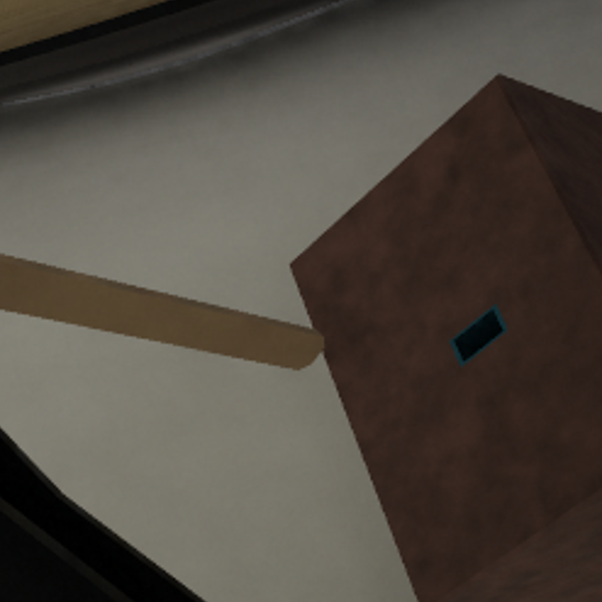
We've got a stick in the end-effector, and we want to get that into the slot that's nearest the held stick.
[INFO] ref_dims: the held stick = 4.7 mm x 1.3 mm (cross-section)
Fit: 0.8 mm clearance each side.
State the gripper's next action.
Swing the stick's back end 16 degrees further from the camera, pivoting on its leading end. Turn it 18 degrees clockwise, as seen from its back end. Shift the stick 6 mm toward the top of the picture and 3 mm nearer to the camera. Then push it straight in.
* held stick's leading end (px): (314, 351)
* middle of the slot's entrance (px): (478, 335)
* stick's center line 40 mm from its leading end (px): (87, 301)
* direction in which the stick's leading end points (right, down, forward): [0.67, 0.24, 0.70]
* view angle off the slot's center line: 42 degrees
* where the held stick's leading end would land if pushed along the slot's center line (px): (444, 382)
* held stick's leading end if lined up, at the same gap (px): (348, 301)
